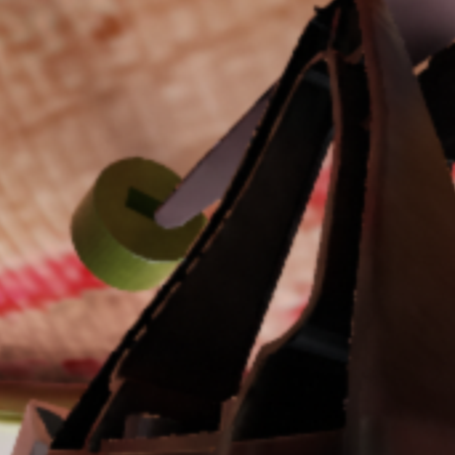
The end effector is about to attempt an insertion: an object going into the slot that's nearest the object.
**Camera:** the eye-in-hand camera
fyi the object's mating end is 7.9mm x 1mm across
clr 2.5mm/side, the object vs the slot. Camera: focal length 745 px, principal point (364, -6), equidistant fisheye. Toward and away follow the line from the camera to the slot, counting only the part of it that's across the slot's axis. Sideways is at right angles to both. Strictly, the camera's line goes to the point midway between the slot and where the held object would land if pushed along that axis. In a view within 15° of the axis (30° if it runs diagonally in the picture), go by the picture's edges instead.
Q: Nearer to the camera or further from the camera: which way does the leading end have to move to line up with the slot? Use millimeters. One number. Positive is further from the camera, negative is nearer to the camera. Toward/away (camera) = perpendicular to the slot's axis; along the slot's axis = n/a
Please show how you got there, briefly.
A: Leading end at (160, 224), slot at (151, 208)
Gap along the axis ≈ 2.1 mm
Pushed straight in, it lands at (156, 228)
Its miss has a component of 11.1 px nearer to the camera
Scale that way ≈ 3.26 px/mm
Offset = 11.1 / 3.26 = 3.4 mm
So: 3.4
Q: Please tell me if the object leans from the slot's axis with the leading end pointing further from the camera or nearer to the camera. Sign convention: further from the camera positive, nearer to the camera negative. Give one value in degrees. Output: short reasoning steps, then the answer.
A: Leading end at (160, 224)
50 mm back along its center line: (285, 126)
If it were straight, that would be at (275, 98)
The difference has a component of 12.4 px nearer to the camera
At about 3.35 px/mm, that's 12.4 / 3.35 = 3.7 mm
Its back end leans asin(3.7 / 50) = 4° that way, so its leading end points further from the camera
So: 4
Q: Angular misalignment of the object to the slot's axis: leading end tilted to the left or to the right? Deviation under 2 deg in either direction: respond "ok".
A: Left
